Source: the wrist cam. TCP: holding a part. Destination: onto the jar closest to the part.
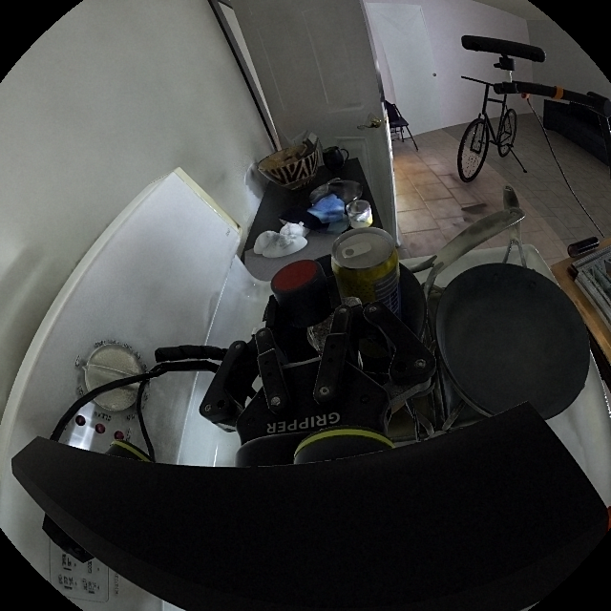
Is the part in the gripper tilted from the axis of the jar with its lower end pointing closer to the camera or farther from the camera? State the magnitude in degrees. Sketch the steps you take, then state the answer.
If it were straight, the part would be seen about 42° from end-on
It's seen about 52° from end-on
Its back end leans 52 - 42 = 10° farther from the camera, so its lower end points closer to the camera
So: closer, 10°
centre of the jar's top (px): (325, 322)
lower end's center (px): (310, 307)
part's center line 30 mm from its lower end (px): (296, 278)
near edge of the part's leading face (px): (317, 324)
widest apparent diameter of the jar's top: 38 px
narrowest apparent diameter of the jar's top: 30 px
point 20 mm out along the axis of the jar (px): (319, 309)
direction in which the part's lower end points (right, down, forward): [0.35, 0.71, 0.61]
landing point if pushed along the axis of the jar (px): (318, 323)
